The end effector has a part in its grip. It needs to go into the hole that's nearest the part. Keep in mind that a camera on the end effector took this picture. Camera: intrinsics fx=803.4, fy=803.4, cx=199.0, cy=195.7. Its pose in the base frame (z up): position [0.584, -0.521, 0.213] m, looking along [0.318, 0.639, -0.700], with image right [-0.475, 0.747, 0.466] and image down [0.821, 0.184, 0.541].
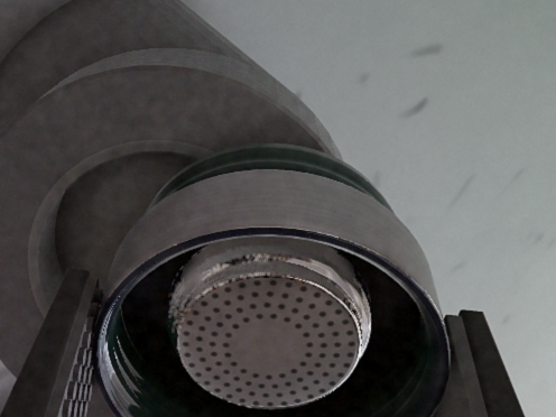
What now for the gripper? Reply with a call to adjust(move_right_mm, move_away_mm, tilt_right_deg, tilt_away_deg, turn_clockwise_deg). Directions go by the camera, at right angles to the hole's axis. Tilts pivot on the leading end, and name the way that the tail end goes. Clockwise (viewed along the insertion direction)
adjust(-24.8, 12.3, -1, -14, 0)
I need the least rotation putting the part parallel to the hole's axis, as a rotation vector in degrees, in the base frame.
[7, -10, -8]
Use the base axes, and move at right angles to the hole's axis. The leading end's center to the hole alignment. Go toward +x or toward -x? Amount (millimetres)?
20.5 mm +x
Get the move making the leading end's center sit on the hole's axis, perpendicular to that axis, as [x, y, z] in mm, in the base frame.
[20.5, -15.0, -11.1]
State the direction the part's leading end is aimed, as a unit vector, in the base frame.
[-0.22, 0.49, -0.84]
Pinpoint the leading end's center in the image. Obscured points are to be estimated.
(268, 254)
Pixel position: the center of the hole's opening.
(160, 270)
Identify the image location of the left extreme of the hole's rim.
(38, 253)
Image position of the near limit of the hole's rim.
(174, 152)
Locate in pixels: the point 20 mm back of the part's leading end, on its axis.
(268, 312)
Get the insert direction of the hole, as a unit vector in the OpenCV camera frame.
[0.07, -0.32, 0.94]
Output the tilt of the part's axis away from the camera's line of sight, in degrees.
37
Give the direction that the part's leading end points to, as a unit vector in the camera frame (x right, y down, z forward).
[0.08, -0.55, 0.83]
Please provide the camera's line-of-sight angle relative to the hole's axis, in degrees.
25
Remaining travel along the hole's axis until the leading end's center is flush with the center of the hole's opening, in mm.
9.5 mm
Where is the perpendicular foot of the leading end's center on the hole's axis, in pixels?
(156, 287)
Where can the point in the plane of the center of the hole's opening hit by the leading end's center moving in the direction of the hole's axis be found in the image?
(268, 239)
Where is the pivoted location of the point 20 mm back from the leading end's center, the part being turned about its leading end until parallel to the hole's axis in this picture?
(269, 292)
